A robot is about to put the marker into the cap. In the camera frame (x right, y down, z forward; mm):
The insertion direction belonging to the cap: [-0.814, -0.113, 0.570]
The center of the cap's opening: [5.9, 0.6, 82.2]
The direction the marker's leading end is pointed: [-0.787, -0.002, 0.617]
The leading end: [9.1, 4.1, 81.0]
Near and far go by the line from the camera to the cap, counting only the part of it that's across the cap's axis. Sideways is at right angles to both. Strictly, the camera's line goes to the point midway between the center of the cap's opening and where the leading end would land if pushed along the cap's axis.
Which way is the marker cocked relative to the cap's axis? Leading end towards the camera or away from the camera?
Away

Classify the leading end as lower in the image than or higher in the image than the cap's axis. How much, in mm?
Lower, 3 mm

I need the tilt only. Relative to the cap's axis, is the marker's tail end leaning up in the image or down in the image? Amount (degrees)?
Up, 6.0°

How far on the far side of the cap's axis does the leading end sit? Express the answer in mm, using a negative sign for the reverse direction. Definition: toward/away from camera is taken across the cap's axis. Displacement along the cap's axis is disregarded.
1
